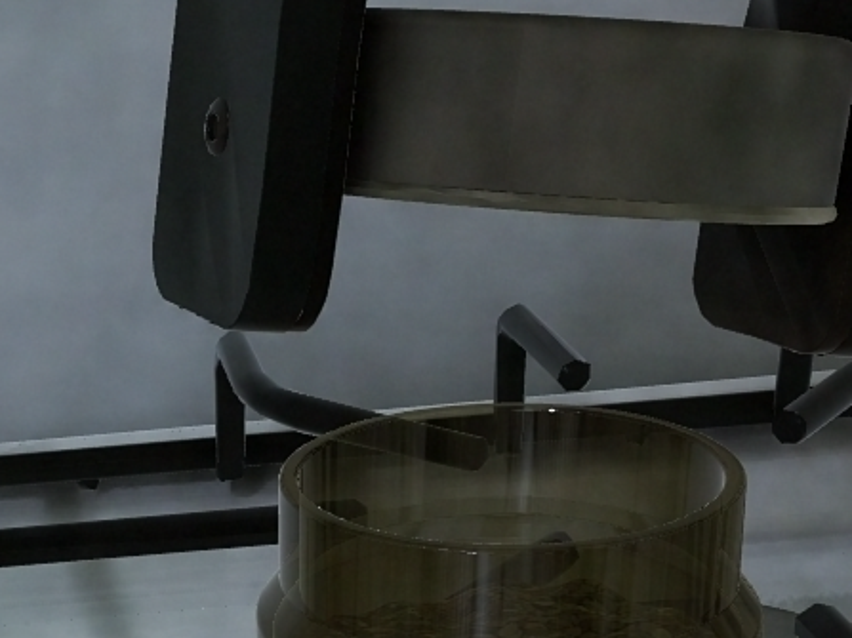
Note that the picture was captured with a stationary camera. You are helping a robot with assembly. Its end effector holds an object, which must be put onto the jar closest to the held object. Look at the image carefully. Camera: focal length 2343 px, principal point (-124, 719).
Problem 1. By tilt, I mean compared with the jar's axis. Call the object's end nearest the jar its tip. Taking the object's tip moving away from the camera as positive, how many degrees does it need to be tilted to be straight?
11°

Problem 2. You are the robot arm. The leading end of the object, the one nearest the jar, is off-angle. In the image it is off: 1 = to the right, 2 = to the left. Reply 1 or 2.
2

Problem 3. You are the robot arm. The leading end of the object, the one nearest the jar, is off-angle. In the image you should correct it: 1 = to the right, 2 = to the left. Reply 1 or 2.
1

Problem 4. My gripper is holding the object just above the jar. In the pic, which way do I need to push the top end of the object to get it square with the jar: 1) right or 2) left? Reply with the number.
2

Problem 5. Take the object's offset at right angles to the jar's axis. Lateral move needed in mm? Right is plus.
-2 mm

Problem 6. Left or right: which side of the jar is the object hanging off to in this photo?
right

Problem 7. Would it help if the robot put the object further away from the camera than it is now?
Yes

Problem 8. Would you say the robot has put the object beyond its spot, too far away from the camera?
No

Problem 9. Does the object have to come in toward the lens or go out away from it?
out
